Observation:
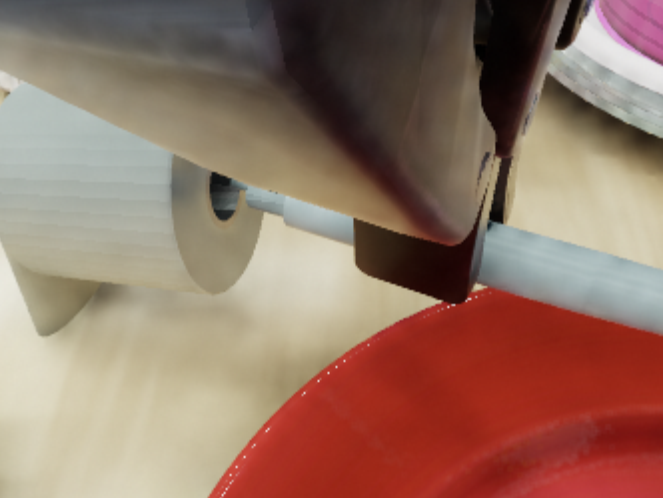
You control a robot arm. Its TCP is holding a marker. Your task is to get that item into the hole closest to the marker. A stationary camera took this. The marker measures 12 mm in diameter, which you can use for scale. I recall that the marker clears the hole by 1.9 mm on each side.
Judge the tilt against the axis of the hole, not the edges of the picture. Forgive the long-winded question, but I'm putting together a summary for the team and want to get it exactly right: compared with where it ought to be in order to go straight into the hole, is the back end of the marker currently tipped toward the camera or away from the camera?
Toward
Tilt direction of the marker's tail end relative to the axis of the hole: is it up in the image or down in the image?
down
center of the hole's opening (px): (225, 185)
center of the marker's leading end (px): (230, 181)
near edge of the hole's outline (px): (209, 185)
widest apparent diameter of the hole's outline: 72 px
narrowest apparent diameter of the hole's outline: 30 px
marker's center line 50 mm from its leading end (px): (453, 244)
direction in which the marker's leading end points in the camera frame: [-0.83, -0.33, 0.45]
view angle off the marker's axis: 61°
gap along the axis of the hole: 1.2 mm
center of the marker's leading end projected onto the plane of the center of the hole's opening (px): (226, 181)
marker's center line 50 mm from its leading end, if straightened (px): (468, 189)
